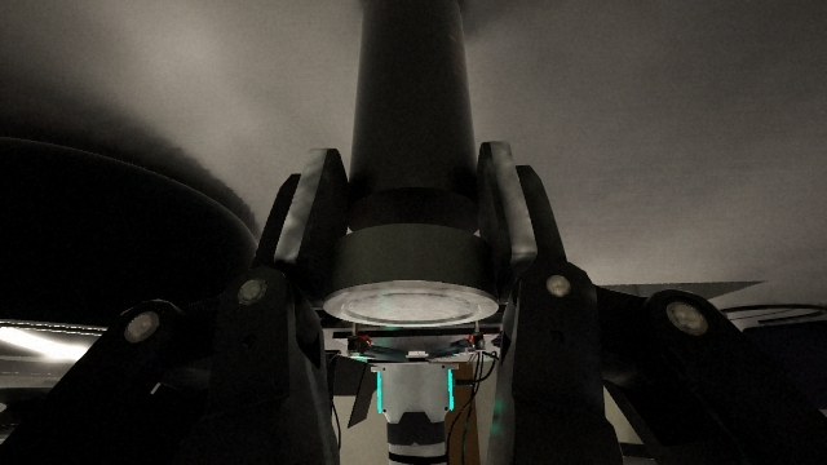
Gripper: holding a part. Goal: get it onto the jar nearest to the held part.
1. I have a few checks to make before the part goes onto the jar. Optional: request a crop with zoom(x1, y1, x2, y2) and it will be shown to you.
zoom(170, 110, 520, 460)
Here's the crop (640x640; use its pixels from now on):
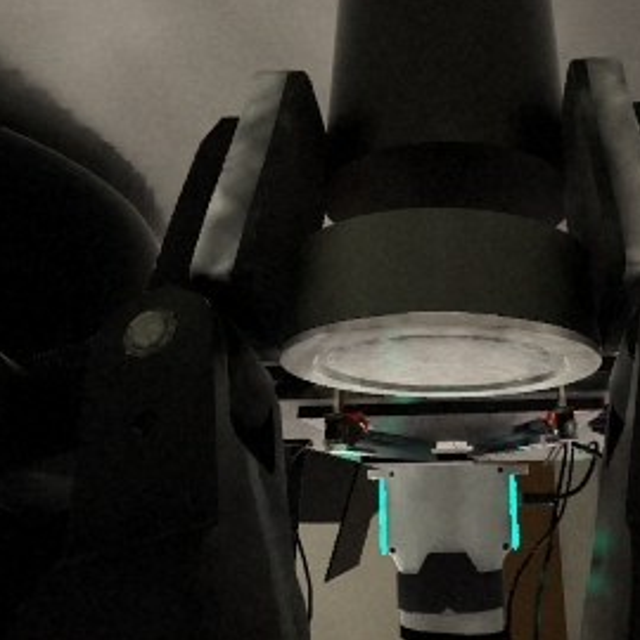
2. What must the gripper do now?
Move the part 1.1 mm right and 9.5 mm away from the camera. Then guide it straight on.
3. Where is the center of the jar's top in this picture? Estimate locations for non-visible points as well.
x=447, y=209
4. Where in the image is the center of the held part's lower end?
x=441, y=275
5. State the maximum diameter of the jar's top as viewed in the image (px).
253 px
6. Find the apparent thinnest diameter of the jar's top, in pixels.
115 px
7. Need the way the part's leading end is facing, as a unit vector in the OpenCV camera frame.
[0.00, -0.90, 0.44]
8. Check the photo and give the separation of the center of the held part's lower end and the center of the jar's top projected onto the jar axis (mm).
14.8 mm
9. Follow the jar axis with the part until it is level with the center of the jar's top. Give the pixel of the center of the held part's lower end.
x=440, y=180
